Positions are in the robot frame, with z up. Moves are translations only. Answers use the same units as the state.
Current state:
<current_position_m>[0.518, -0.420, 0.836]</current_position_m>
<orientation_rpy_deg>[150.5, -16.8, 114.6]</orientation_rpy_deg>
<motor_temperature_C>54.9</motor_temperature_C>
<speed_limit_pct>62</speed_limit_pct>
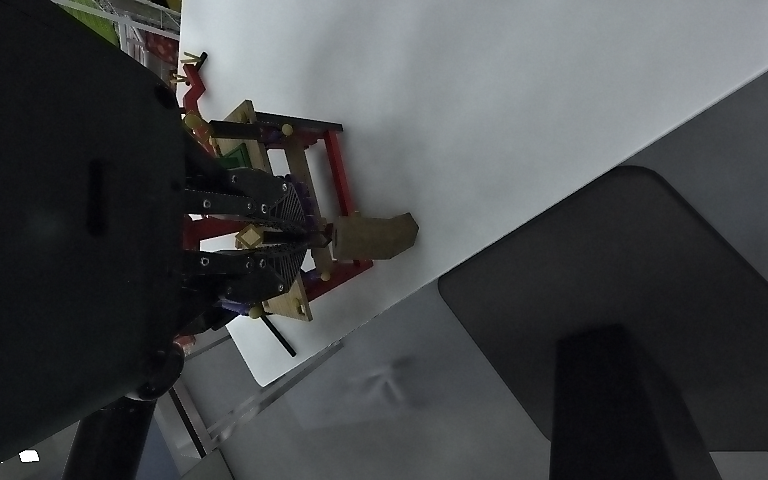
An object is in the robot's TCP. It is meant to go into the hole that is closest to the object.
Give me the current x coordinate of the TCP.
0.518 m
